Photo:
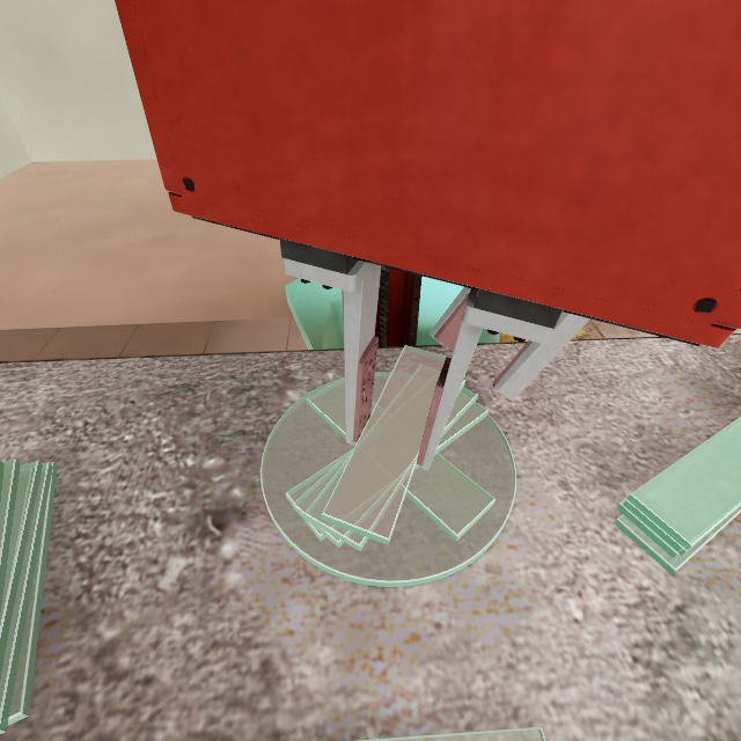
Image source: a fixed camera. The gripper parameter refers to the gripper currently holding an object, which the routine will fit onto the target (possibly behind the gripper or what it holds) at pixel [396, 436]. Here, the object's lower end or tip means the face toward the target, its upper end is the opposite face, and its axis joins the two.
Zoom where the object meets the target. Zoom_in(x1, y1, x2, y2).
zoom_in(240, 330, 540, 630)
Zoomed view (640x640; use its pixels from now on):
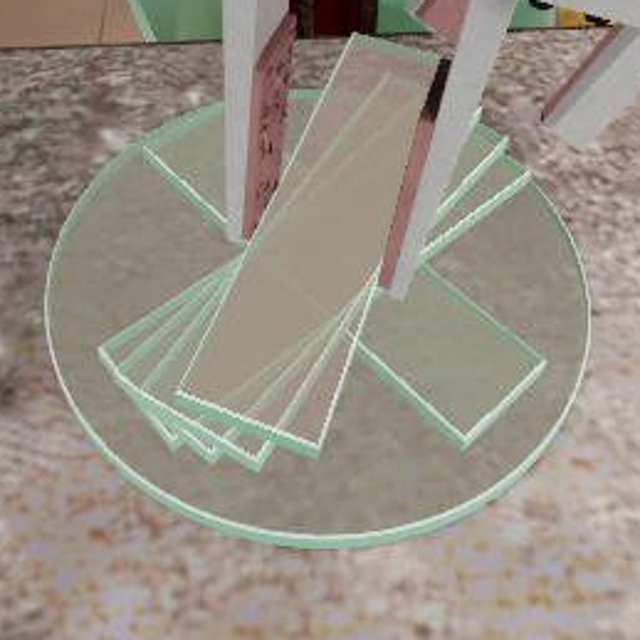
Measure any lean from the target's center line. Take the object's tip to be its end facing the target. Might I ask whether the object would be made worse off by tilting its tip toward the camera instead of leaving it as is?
No
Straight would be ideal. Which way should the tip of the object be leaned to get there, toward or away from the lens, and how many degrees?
Toward the lens, 2°
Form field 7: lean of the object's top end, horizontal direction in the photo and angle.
Right, 4°
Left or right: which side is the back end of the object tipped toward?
Right
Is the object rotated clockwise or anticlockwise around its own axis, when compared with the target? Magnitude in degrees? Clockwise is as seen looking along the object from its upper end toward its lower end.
11 degrees anticlockwise
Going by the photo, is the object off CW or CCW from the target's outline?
It's off 11° CCW.
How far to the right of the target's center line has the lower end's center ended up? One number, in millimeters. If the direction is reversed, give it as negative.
0.5
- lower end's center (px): (337, 207)
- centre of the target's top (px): (334, 226)
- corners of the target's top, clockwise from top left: (385, 70), (482, 105), (257, 463), (134, 391)
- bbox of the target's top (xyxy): [134, 70, 482, 463]
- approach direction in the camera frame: [0.00, 0.75, 0.66]
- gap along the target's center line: 7.3 mm
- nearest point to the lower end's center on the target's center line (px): (335, 207)
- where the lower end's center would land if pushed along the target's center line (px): (336, 227)
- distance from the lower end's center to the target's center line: 0.5 mm
